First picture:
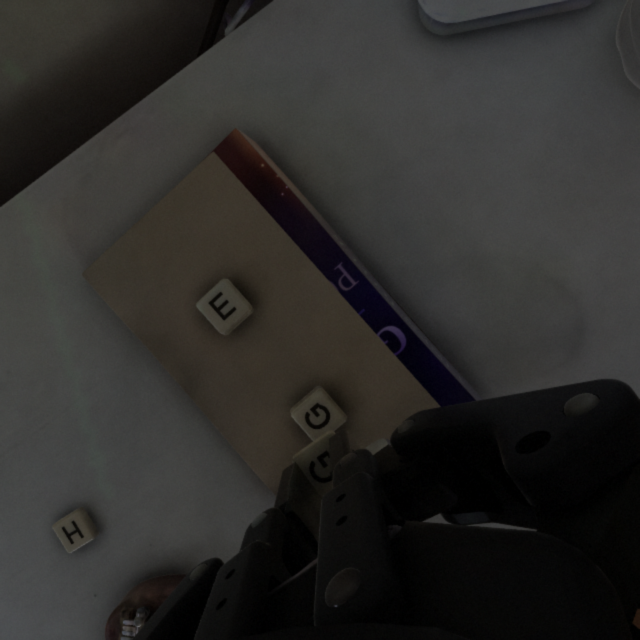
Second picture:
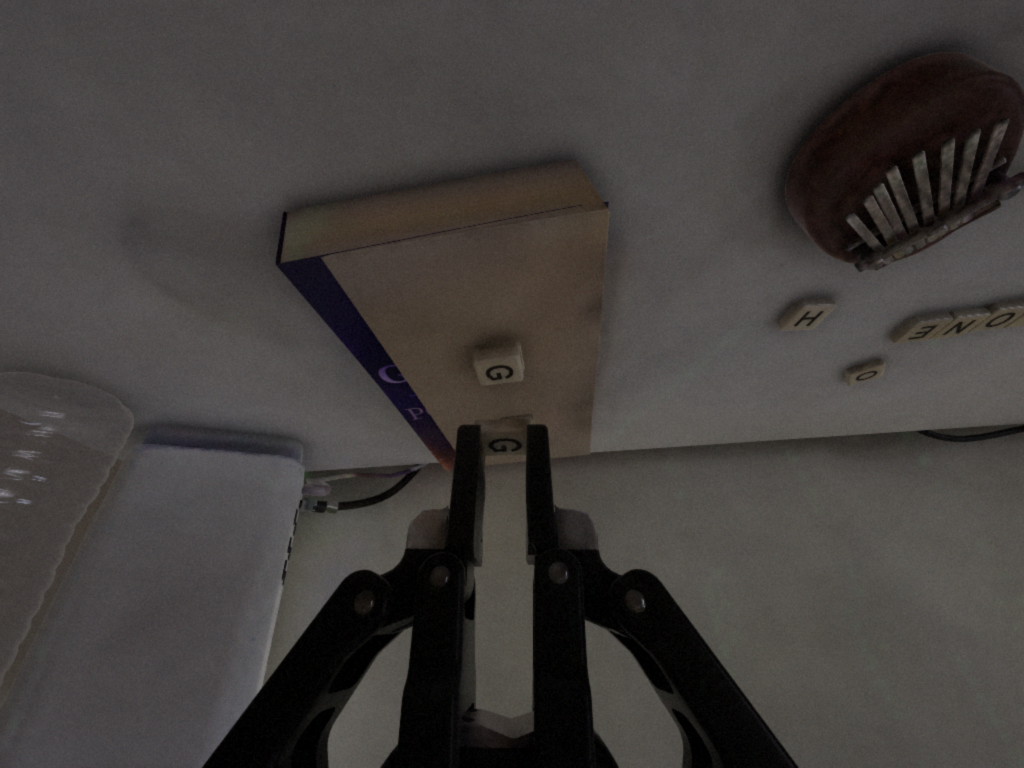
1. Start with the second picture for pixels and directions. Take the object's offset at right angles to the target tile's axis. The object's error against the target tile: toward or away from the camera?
Toward
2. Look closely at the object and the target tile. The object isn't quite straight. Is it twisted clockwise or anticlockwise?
clockwise
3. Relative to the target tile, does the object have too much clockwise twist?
Yes.
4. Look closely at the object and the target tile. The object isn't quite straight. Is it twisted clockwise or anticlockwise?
clockwise
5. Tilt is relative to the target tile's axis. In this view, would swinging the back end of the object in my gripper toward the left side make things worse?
Yes
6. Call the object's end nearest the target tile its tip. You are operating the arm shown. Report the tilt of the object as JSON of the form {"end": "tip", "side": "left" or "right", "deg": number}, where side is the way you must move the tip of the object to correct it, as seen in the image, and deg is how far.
{"end": "tip", "side": "left", "deg": 4}
